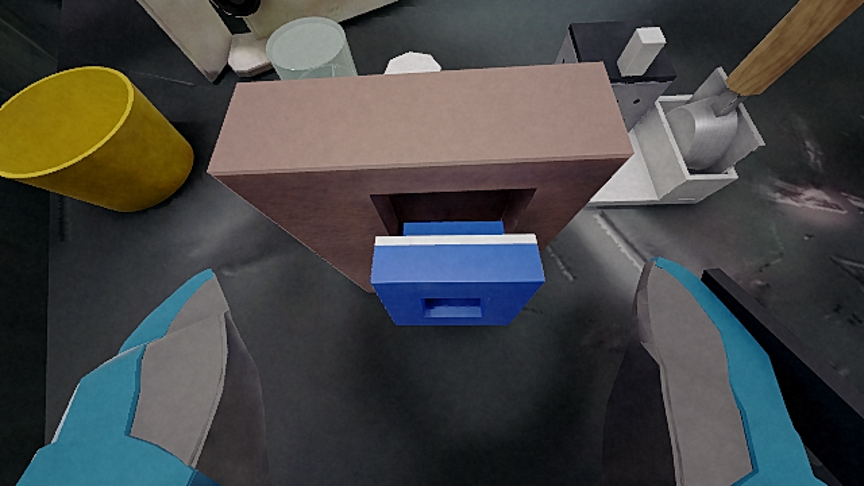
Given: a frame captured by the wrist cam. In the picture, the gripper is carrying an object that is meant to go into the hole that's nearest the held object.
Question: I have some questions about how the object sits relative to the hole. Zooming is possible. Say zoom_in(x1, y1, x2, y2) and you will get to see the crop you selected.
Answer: zoom_in(300, 90, 610, 400)
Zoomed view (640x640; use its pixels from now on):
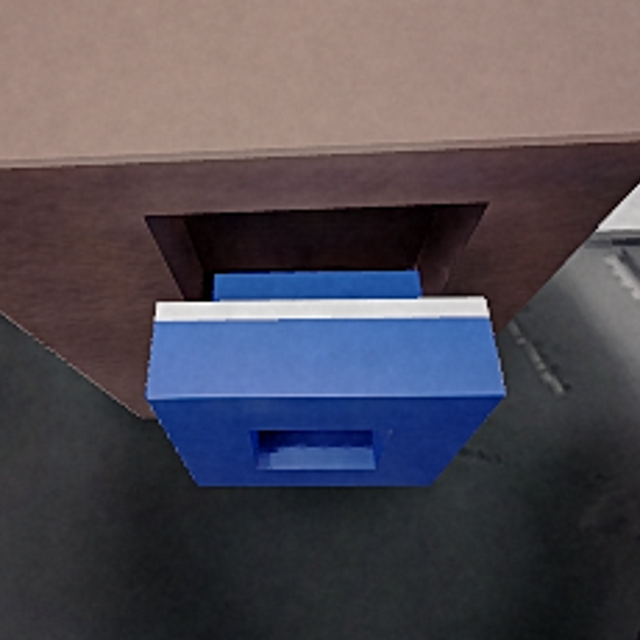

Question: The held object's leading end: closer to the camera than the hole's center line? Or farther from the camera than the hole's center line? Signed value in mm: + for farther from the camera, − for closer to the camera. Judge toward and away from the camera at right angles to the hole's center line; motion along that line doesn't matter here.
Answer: 7.2

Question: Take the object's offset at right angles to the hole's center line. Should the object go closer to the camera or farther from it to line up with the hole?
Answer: Closer

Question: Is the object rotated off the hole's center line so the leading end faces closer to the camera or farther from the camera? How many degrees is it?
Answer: Farther, 9°

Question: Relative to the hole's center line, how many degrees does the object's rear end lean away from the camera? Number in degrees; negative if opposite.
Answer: -9
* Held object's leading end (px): (313, 321)
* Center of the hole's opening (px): (311, 282)
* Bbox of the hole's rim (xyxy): [142, 202, 490, 332]
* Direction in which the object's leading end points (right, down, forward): [0.00, -0.86, 0.50]
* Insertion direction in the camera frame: [-0.01, -0.93, 0.37]
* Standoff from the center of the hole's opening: 4.3 mm
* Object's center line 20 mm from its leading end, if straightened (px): (317, 437)
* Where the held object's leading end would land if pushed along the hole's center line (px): (312, 299)
